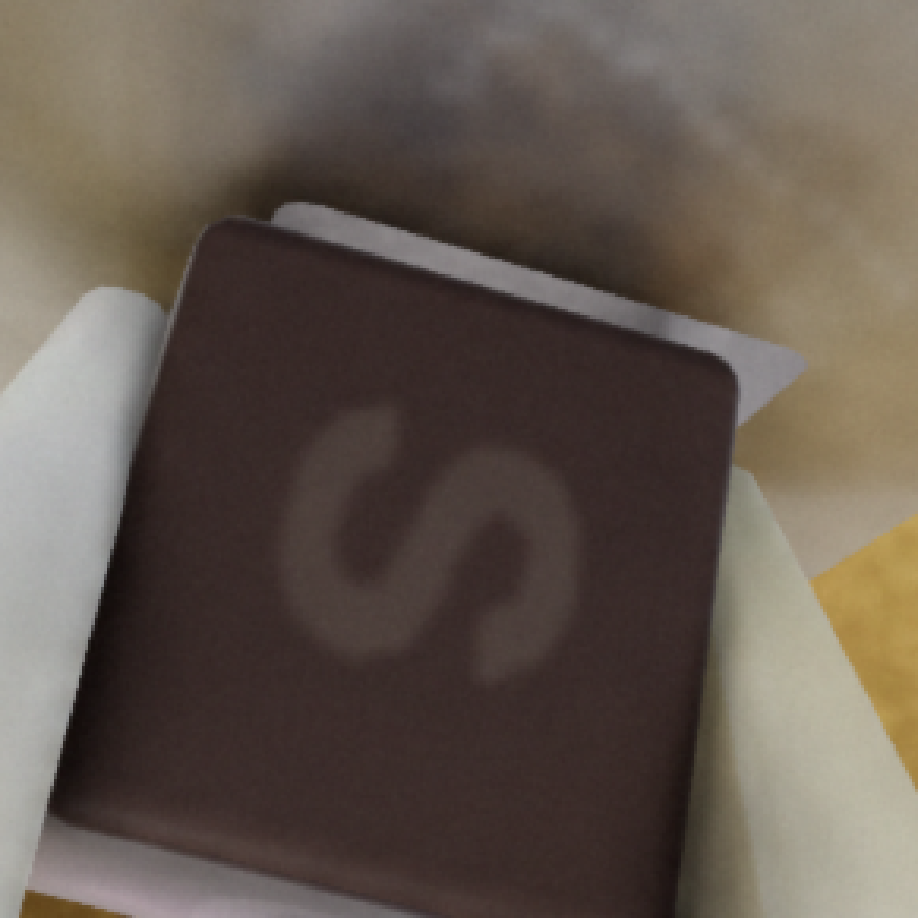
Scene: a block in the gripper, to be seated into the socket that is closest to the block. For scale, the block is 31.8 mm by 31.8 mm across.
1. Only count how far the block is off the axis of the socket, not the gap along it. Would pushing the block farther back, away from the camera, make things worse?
No
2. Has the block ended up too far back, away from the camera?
No
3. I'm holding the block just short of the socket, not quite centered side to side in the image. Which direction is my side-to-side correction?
Rightward.
